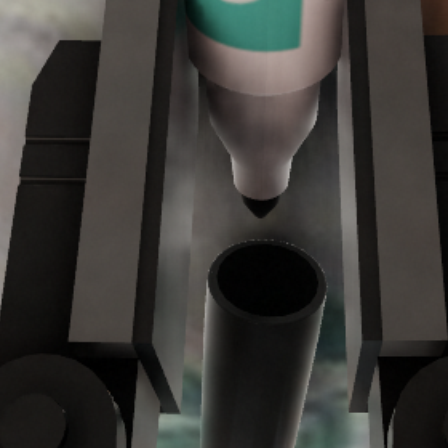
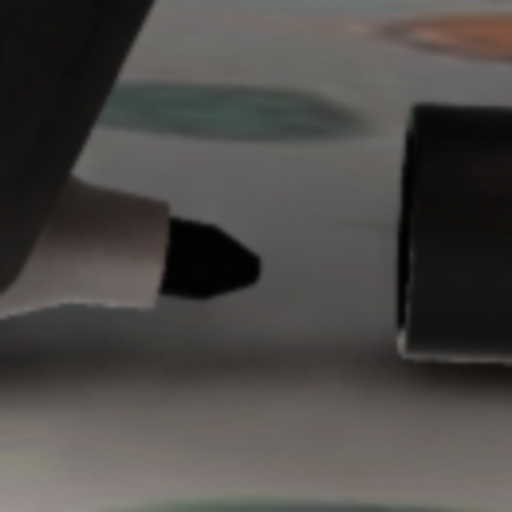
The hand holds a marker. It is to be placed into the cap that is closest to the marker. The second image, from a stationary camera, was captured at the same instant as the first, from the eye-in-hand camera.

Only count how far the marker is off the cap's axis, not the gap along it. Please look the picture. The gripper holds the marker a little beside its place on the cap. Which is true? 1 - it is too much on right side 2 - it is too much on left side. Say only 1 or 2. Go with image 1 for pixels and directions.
2
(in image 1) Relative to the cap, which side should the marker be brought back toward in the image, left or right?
Right
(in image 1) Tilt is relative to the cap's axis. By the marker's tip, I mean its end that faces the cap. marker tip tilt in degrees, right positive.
3.3
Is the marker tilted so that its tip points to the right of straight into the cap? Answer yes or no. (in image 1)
yes
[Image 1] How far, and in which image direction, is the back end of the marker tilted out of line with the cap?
3.3° to the left
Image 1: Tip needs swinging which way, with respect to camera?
Toward the camera.
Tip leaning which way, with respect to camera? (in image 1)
Away from the camera.
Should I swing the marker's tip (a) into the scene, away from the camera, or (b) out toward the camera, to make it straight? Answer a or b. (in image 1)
b
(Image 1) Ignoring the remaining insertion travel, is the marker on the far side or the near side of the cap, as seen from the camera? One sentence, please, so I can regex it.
It is on the far side.
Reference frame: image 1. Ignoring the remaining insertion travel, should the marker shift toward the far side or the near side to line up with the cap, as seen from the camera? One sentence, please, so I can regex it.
It should shift toward the near side.
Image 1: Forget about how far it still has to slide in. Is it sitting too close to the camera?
No
